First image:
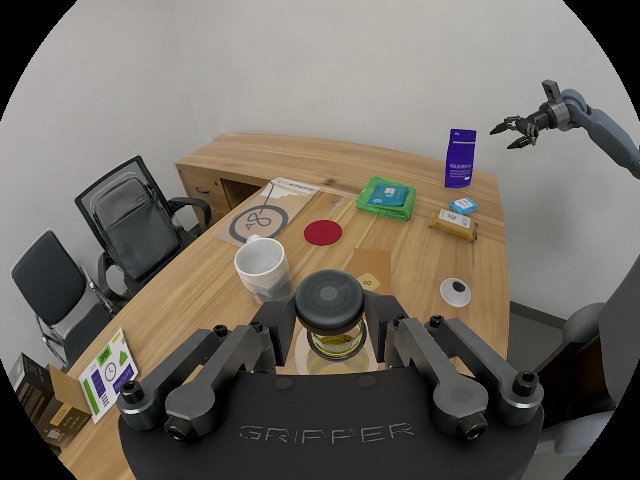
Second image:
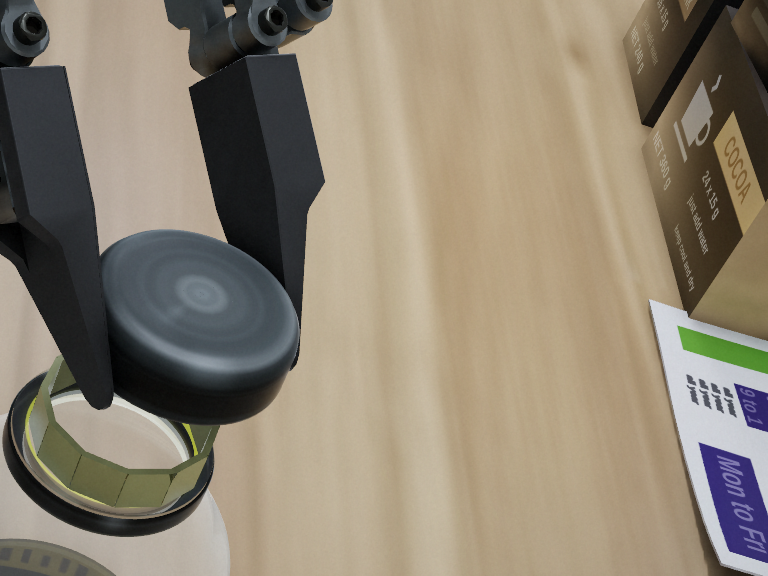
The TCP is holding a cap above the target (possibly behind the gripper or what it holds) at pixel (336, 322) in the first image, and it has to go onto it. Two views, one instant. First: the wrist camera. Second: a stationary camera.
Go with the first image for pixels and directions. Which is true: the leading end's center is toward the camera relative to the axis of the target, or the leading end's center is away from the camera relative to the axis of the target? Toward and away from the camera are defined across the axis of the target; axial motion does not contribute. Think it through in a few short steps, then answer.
The first image: leading end at [329, 306], target at [336, 322]
The second image: leading end at [179, 345], target at [131, 405]
Let g be the gap along the axis, d the offset away from the first image's camera, and s the offset to the right in the first image
s ≈ -3.7 mm
In the first image it looks 9.9 mm out along the axis: 0.46 g + 0.89 d + 0.02 s = 9.9
In the second image it looks 13.6 mm out along the axis: 0.72 g - 0.5 d - 0.48 s = 13.6
Solving: g = 17.8 mm, d = 2.0 mm
Final answer: Away

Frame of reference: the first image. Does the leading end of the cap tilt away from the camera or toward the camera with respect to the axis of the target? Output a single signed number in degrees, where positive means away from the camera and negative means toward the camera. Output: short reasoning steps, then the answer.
If it were straight, the cap would be seen about 32° from end-on
It's seen about 32° from end-on
Its top leans 32 - 32 = 0°
Final answer: 0

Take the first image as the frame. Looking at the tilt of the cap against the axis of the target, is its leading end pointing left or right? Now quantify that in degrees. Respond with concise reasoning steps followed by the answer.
Leading end at [329, 306]
10 mm back along its center line: [329, 296]
If it were straight, that would be at [329, 296]
The difference has a component of 0.3 px left
At about 1.78 px/mm, that's 0.3 / 1.78 = 0.2 mm
Its top leans asin(0.2 / 10) = 1° that way, so its leading end points right
Final answer: Right, 1°
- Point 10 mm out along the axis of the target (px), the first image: [336, 314]
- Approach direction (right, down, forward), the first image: [0.07, 0.74, 0.67]
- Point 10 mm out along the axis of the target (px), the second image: [145, 369]
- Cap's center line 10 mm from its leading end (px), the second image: [196, 307]
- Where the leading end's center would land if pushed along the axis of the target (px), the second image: [153, 409]
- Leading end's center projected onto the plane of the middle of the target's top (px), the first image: [330, 319]

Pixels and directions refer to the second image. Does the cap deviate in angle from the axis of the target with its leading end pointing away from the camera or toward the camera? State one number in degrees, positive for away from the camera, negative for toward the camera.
0

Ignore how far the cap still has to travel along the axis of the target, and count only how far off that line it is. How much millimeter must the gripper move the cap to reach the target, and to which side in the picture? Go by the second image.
4.1 mm to the left

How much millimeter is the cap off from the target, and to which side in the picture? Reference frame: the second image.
4.1 mm to the right
